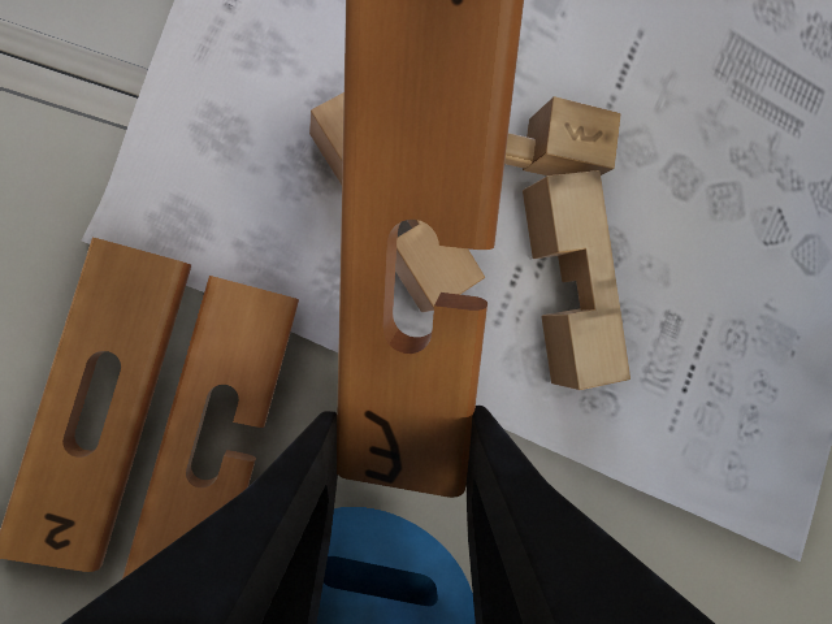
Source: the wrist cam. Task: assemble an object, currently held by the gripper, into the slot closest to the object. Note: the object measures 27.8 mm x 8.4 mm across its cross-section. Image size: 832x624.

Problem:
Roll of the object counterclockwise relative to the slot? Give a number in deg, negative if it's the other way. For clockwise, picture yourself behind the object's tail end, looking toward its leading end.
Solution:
-15
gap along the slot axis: 28.9 mm
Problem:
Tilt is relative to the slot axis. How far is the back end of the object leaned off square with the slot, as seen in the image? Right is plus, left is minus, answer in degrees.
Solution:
-15°
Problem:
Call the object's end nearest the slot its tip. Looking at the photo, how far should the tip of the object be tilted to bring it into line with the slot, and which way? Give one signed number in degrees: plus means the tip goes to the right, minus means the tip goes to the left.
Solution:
-15°
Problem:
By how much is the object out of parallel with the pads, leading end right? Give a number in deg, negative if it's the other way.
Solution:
-2
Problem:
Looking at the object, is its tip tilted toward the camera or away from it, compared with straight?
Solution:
away
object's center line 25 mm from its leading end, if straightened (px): (441, 375)
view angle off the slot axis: 46°
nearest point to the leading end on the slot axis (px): (422, 481)
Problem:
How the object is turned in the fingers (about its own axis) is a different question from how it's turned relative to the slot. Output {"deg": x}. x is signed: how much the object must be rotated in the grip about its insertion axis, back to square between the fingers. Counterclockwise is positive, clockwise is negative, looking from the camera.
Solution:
{"deg": 10}
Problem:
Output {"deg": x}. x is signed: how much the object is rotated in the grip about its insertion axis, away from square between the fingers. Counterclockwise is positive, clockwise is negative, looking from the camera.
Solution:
{"deg": -10}
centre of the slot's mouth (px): (379, 580)
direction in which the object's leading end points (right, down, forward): [-0.07, 0.94, 0.34]
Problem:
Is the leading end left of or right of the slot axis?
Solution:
left
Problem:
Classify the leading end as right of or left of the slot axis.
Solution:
left
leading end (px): (400, 475)
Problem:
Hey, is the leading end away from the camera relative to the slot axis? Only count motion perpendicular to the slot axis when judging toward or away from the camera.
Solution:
no
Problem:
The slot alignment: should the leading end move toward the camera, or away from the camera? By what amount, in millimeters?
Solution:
1.3 mm away
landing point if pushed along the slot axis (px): (359, 575)
